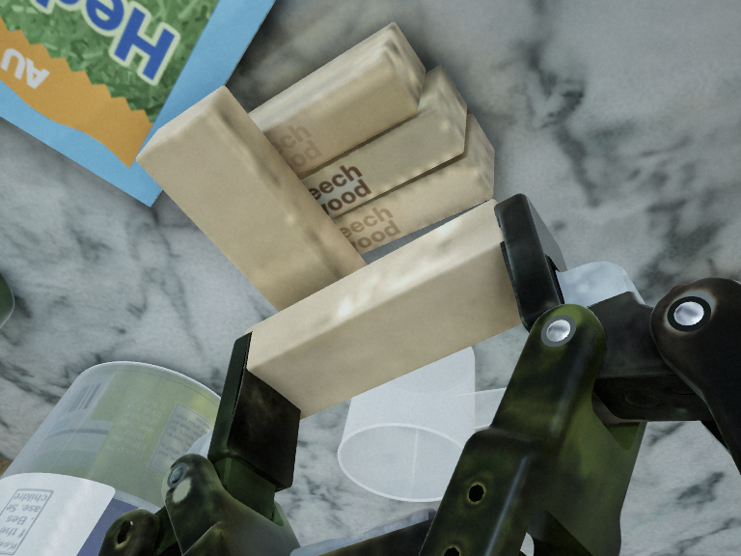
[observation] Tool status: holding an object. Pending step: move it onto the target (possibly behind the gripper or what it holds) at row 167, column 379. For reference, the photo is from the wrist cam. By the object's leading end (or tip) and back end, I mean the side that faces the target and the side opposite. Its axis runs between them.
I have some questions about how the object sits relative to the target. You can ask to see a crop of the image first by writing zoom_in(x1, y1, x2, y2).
zoom_in(200, 0, 620, 420)
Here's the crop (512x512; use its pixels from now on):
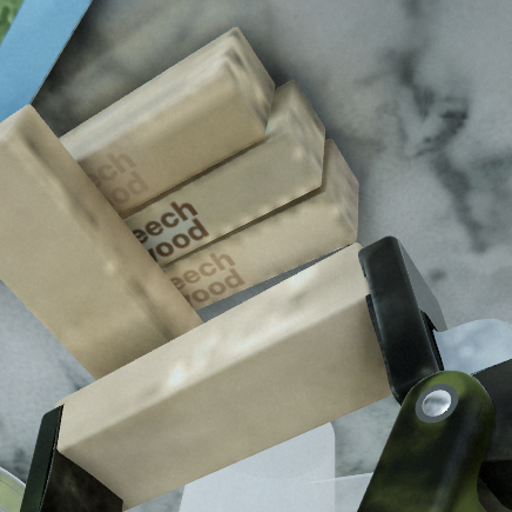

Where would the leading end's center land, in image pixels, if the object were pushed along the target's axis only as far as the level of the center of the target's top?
x=239, y=294

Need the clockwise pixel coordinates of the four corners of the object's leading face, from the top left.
x=53, y=401, x=357, y=239, x=417, y=323, x=127, y=459

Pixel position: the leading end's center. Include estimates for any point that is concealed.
x=226, y=364

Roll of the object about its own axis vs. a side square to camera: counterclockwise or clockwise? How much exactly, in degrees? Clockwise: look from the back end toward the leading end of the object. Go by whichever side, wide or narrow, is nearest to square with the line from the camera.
34° counterclockwise

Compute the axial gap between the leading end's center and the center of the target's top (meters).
0.023

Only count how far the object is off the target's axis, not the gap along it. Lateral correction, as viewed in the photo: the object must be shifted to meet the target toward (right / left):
Left

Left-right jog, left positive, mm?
9 mm

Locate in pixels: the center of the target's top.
x=219, y=204

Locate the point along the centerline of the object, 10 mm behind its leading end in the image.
x=227, y=400

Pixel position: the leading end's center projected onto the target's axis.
x=202, y=271

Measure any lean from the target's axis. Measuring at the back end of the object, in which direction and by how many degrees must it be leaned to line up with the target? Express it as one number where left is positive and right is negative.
+8°

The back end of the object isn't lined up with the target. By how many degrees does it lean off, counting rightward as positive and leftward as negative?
+8°

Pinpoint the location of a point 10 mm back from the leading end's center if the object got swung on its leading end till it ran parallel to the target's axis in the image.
x=220, y=399

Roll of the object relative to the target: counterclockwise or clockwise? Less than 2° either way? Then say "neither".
neither

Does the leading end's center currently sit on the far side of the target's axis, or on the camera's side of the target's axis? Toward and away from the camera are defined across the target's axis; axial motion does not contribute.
far side

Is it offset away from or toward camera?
Away
